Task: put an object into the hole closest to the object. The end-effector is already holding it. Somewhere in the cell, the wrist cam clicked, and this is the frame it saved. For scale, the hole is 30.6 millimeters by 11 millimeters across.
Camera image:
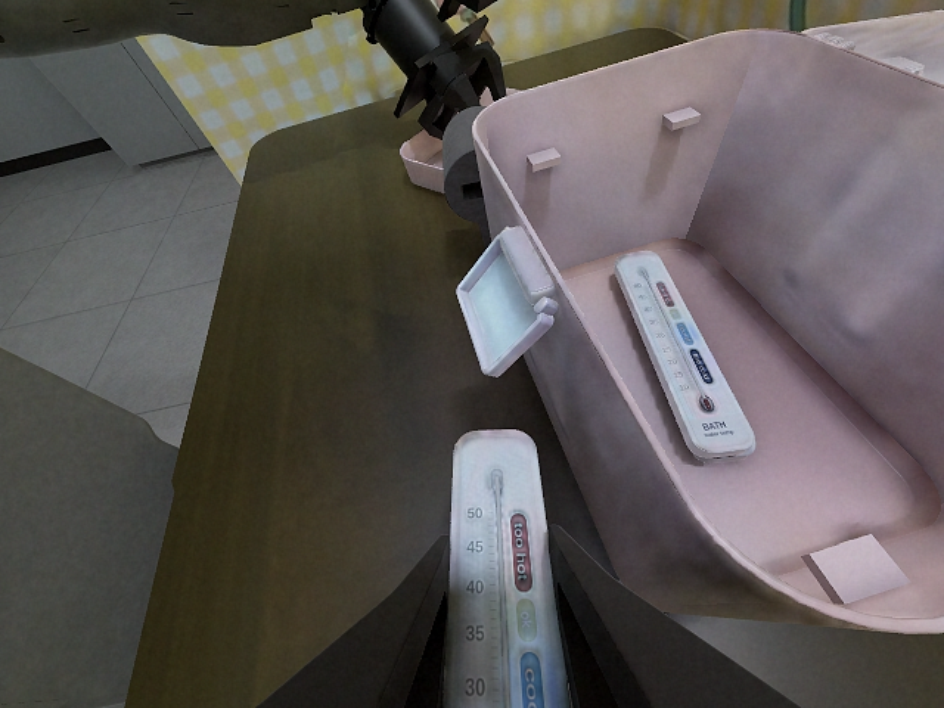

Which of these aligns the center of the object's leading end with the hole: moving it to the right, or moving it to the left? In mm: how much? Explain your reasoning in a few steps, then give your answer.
Leading end at [494, 435], hole at [485, 188]
Gap along the axis ≈ 163.4 mm
Pushed straight in, it lands at [467, 191]
Its miss has a component of 18.5 px to the left
Scale that way ≈ 1.6 px/mm
Offset = 18.5 / 1.6 = 11.6 mm
=> 11.6 mm right
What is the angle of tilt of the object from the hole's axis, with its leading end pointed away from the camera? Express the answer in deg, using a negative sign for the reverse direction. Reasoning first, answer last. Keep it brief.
If it were straight, the object would be seen about 67° from end-on
It's seen about 57° from end-on
Its back end leans 67 - 57 = 10° nearer to the camera, so its leading end points further from the camera
=> 10
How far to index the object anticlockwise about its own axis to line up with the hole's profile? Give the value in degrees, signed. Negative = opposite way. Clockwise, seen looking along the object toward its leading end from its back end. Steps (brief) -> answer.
Across its leading end, its midline runs from [465, 436] to [523, 435]
Matched to the hole, that would run from [465, 438] to [523, 433]
So it's rolled about 7° clockwise
=> 7
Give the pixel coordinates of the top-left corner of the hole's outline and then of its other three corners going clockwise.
[459, 185], [508, 175], [510, 191], [463, 201]
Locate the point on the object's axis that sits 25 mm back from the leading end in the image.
[497, 500]
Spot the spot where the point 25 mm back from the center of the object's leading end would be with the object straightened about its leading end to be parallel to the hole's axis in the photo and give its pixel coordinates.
[501, 504]
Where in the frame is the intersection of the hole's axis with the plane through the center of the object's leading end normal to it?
[524, 432]
